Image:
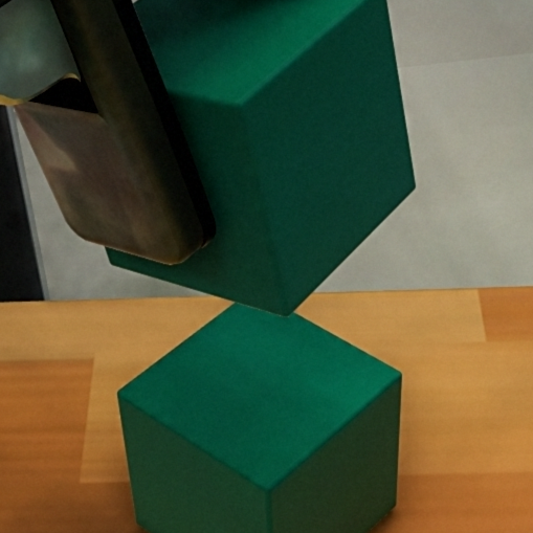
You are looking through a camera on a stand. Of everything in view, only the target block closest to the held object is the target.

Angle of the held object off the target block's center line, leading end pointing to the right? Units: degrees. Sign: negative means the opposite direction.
9
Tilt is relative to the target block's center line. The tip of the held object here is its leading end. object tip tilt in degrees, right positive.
9
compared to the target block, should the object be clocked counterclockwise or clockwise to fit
clockwise
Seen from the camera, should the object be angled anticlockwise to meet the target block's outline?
No
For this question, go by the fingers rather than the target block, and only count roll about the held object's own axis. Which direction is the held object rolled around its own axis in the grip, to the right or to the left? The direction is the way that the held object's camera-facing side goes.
right
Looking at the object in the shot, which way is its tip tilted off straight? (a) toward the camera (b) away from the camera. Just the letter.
a
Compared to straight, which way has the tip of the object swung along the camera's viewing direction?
Toward the camera
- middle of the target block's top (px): [259, 380]
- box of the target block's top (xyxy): [113, 286, 404, 490]
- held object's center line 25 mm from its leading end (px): [221, 55]
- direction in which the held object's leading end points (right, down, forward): [0.20, 0.75, 0.63]
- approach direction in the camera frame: [0.03, 0.72, 0.70]
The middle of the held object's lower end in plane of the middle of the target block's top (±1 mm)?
no
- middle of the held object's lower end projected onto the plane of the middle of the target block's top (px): [269, 378]
